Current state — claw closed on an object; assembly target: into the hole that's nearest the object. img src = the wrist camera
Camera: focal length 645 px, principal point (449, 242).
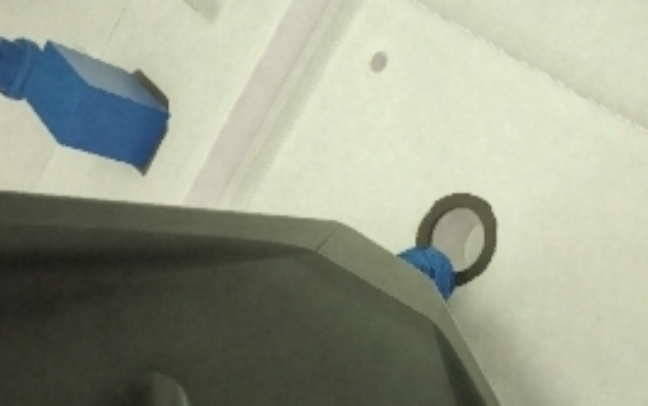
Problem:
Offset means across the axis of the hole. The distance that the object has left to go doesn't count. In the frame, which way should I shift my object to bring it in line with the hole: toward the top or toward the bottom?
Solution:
top
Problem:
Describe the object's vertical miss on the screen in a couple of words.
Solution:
Too far down
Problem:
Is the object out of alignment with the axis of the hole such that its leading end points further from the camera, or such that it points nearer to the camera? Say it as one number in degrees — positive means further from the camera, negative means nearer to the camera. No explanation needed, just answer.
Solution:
19
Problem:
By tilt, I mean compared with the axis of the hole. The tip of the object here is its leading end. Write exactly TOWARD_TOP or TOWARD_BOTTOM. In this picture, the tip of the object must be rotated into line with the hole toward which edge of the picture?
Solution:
TOWARD_BOTTOM
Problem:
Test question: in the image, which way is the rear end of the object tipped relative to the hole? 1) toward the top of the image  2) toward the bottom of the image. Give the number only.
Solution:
2
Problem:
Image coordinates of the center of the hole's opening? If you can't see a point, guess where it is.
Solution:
(455, 239)
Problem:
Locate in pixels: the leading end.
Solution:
(424, 277)
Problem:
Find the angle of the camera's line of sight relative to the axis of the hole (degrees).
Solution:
33
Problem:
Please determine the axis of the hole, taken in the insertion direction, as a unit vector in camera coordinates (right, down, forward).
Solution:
[0.53, 0.15, 0.83]
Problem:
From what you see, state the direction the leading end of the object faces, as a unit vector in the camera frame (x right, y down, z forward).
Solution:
[0.29, -0.16, 0.94]
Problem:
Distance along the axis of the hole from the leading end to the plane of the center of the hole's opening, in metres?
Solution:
0.005 m
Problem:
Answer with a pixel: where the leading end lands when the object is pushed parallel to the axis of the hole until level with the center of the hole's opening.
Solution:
(443, 280)
